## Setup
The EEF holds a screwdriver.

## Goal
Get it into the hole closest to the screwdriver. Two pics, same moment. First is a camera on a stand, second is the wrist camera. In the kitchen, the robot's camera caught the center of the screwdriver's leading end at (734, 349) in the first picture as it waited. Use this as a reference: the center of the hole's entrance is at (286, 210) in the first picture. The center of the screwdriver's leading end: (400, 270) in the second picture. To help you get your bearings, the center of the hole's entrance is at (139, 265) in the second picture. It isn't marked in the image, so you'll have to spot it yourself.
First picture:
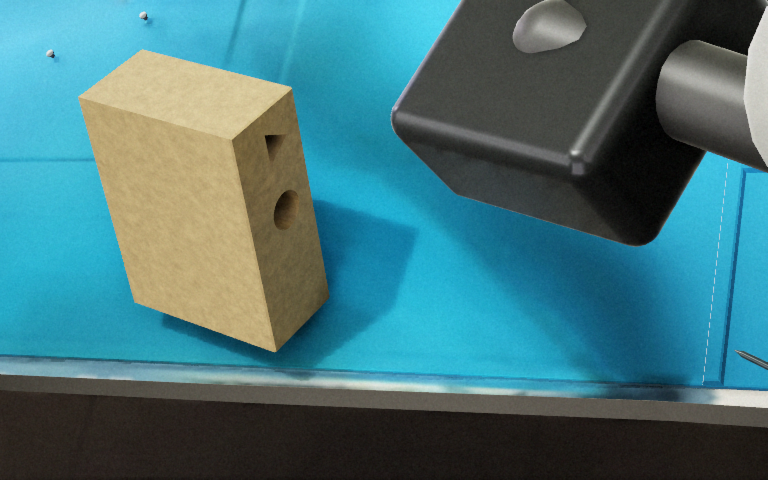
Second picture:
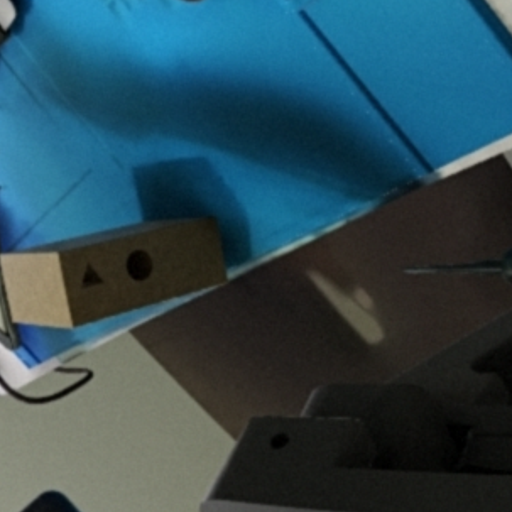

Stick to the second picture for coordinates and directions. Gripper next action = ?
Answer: Tilt the screwdriver's rear end 11 degrees toward the camera, pivoting on its leading end. Shift the screwdriver 2.3 mm up in the image. Then slide it straight in.
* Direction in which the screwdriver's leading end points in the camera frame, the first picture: [-0.82, -0.41, 0.40]
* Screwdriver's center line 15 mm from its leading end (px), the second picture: (458, 268)
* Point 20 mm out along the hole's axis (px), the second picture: (174, 264)
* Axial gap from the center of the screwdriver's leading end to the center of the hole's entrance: 113.3 mm
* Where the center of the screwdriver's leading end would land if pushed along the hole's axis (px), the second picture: (138, 272)
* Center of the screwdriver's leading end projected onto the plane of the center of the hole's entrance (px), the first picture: (280, 212)
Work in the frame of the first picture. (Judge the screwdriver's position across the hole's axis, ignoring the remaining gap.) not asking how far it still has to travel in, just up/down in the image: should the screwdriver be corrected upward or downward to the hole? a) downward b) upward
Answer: b
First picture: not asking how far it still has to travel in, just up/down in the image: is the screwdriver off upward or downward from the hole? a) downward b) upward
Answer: a
